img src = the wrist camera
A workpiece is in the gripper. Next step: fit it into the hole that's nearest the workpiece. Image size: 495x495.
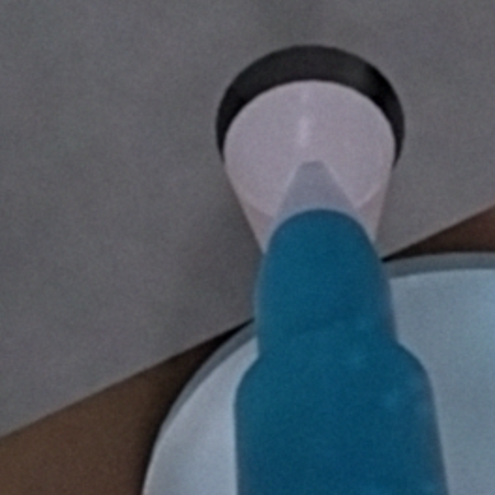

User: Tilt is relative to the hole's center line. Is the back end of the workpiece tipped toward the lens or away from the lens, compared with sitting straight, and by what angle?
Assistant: Away from the lens, 5°
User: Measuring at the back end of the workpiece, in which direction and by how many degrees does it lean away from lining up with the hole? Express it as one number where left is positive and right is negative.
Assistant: -2°
